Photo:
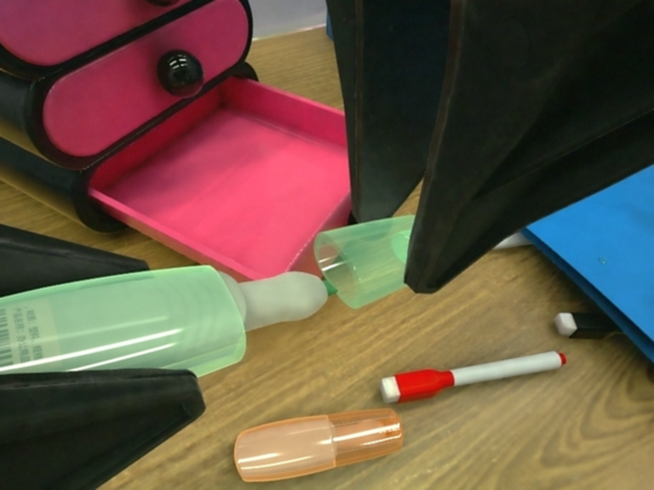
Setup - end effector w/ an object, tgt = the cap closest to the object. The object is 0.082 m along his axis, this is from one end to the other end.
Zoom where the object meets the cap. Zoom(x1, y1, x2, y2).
zoom(220, 190, 410, 380)
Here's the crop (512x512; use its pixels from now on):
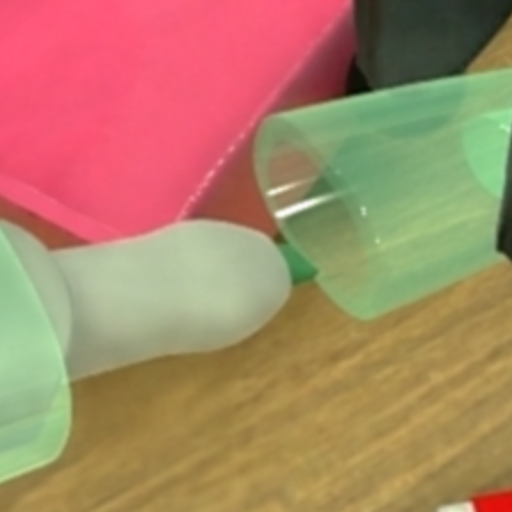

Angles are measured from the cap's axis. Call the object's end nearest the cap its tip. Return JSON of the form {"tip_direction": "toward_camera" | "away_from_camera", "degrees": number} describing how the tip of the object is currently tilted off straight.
{"tip_direction": "away_from_camera", "degrees": 9}

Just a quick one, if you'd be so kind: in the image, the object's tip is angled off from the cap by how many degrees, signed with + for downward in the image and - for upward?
+5°
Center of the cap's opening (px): (314, 215)
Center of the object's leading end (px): (308, 260)
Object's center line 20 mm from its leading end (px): (142, 297)
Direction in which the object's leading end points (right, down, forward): [0.78, -0.11, 0.61]
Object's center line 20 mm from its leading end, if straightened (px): (134, 320)
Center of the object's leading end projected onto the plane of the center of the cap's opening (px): (323, 255)
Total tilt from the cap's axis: 10 degrees
